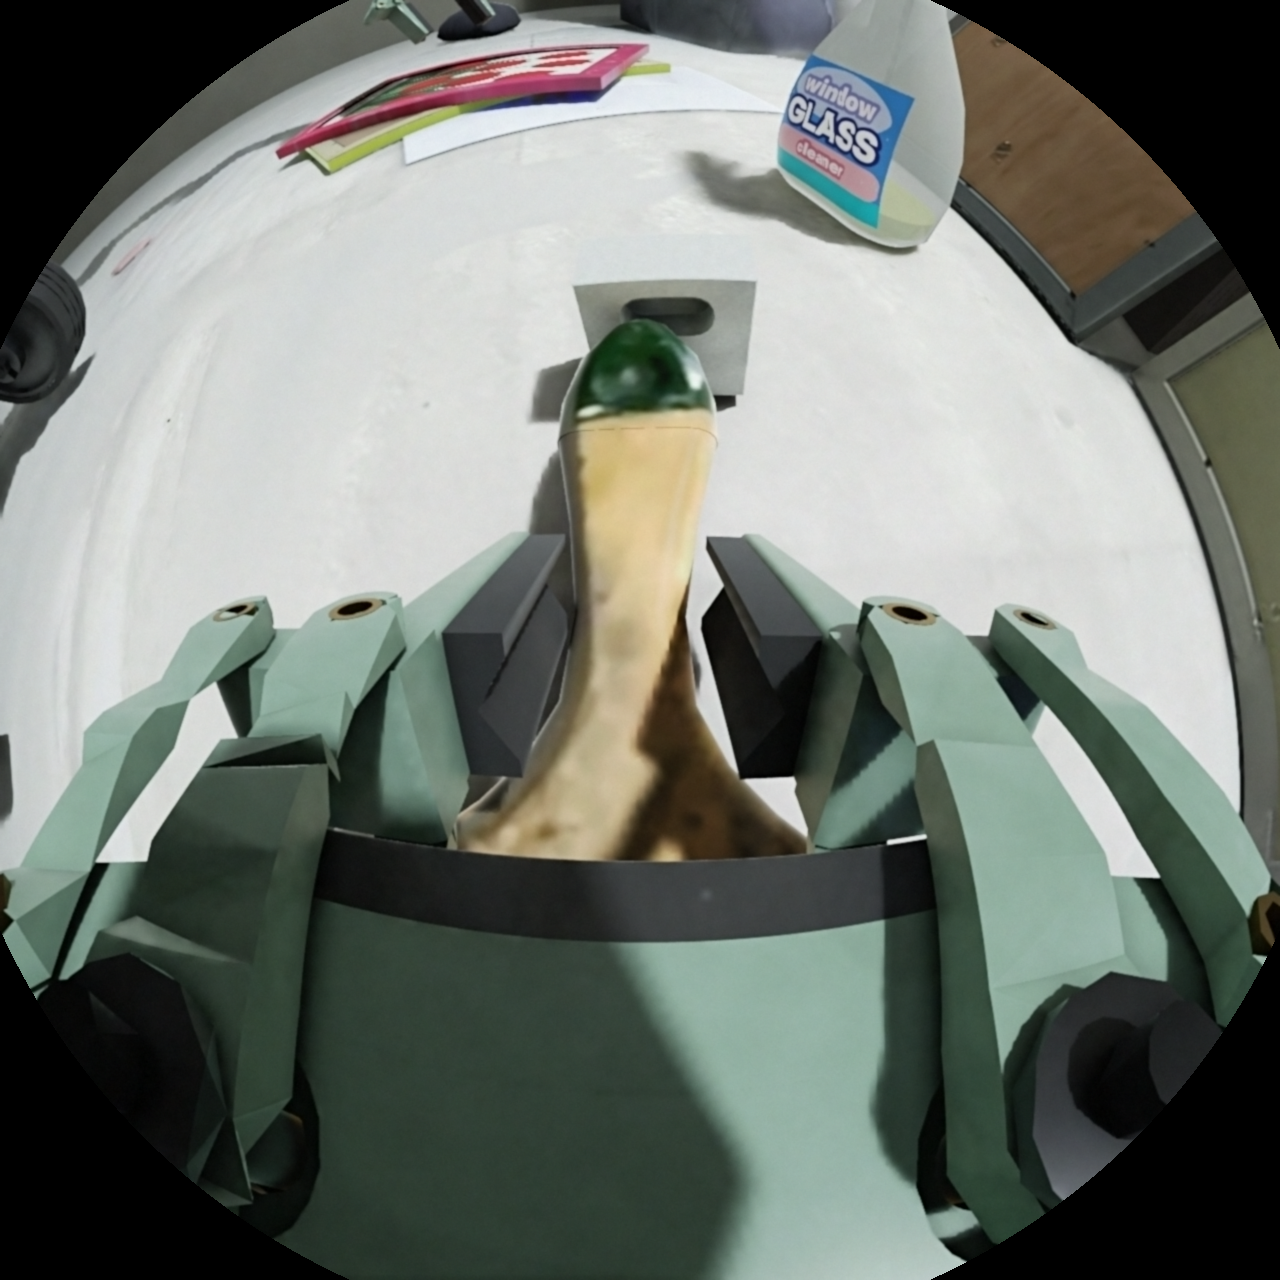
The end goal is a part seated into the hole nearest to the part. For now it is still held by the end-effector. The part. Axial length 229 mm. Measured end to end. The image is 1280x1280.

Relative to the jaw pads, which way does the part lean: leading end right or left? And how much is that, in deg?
Right, 1 degree
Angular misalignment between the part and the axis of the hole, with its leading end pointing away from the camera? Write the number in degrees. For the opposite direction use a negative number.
-3
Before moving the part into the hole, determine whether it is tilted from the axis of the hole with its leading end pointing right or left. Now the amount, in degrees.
Left, 1 degree
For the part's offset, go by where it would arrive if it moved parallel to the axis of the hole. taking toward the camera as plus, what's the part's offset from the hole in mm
-1 mm
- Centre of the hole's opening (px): (667, 317)
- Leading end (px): (641, 322)
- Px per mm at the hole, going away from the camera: 2.6
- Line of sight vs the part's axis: 44 degrees
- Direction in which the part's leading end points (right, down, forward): [0.03, -0.99, 0.15]
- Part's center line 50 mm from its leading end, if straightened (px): (633, 471)
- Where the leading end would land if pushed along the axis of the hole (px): (641, 320)
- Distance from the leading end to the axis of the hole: 7 mm
